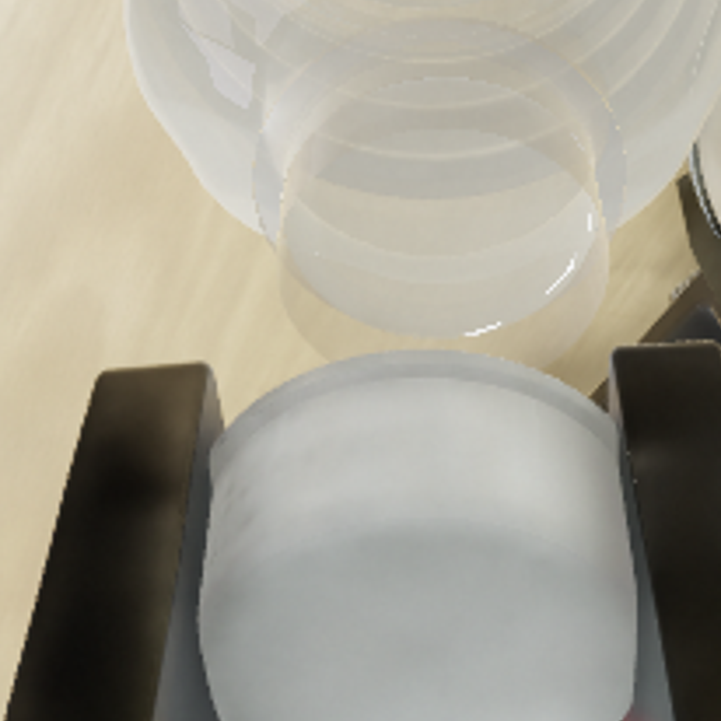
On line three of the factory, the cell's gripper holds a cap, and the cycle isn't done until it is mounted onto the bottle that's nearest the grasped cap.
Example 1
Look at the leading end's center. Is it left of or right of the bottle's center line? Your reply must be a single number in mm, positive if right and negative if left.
-1.6

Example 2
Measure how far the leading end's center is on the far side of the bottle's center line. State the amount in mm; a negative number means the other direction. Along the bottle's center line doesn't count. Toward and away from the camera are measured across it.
4.3

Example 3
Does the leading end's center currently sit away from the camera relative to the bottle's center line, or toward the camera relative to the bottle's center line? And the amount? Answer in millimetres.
away, 4.3 mm
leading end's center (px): (422, 517)
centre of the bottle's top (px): (440, 216)
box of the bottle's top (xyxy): [282, 76, 599, 338]
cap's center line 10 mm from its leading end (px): (423, 643)
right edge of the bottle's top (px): (600, 213)
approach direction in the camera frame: [-0.03, -0.59, 0.81]
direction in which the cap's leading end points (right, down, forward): [-0.03, -0.60, 0.80]
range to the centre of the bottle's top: 11.1 cm
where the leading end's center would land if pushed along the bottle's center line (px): (420, 260)
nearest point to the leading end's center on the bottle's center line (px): (447, 469)
